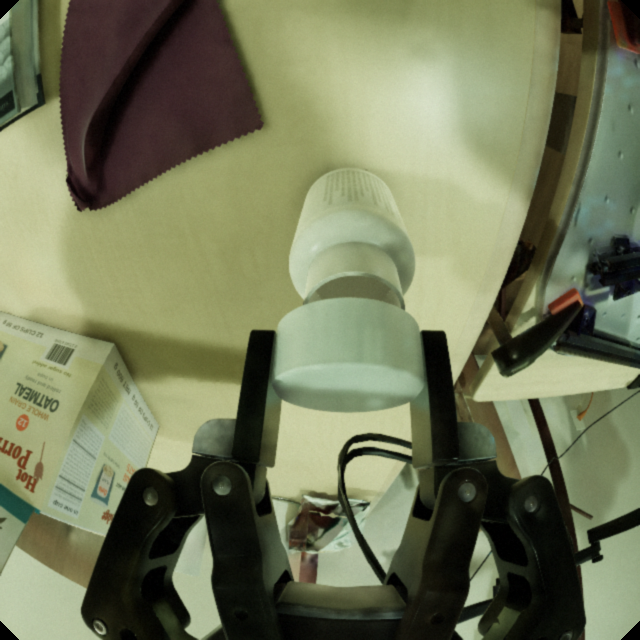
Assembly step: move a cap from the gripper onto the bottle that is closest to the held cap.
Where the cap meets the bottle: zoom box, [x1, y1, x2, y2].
[260, 210, 470, 420]
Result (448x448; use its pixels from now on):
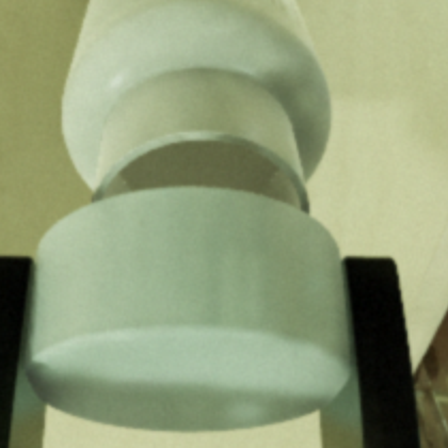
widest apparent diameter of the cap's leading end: 304 px
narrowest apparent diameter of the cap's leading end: 146 px
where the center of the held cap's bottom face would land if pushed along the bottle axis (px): x=187, y=230
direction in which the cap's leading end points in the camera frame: [0.05, -0.86, 0.52]
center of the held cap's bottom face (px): x=188, y=273

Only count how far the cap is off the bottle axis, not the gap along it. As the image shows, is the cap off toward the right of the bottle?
No

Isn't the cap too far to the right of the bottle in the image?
No

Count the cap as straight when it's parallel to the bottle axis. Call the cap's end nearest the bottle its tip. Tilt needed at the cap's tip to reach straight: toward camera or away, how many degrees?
Away, 15°

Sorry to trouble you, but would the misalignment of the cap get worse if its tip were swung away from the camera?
No
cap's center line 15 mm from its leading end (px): x=187, y=371

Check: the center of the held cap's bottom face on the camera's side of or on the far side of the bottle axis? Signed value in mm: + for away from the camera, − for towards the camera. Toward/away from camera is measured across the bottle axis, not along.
1.4
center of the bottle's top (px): x=200, y=223
